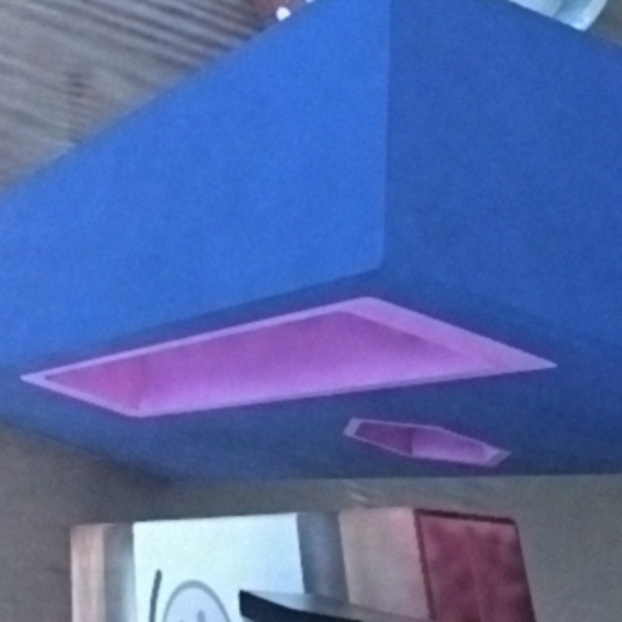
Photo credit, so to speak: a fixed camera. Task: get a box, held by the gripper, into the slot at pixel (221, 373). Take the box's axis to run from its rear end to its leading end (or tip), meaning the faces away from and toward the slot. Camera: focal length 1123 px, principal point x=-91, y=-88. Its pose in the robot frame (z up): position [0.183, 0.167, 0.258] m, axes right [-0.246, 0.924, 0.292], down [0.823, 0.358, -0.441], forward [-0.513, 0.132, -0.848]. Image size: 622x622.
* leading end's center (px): x=252, y=521
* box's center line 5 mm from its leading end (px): x=255, y=563
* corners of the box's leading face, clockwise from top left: x=65, y=525, x=411, y=505, x=519, y=516, x=147, y=532
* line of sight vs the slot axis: 77 degrees
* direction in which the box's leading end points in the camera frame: [0.05, -0.85, 0.52]
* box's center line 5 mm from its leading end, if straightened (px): x=248, y=562
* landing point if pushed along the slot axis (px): x=261, y=407
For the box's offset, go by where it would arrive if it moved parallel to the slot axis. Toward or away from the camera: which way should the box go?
Toward the camera
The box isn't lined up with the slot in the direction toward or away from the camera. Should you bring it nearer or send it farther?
Nearer
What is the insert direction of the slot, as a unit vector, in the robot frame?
[-1.00, 0.00, 0.00]
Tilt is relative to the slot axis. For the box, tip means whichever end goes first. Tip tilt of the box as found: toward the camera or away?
As found, the tip is tilted 3° toward the camera.
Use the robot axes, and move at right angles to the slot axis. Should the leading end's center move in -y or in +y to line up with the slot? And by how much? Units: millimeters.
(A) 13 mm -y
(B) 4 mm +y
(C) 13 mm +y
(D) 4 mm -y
A
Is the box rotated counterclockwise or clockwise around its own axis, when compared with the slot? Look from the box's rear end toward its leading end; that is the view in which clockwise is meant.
clockwise
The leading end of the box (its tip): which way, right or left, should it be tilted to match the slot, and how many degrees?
Right, 11°
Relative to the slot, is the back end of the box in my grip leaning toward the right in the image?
Yes
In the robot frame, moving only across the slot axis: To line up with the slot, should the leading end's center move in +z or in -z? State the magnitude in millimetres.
11 mm +z
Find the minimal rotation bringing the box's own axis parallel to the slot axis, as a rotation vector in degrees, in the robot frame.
[0, 3, -11]
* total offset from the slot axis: 17 mm
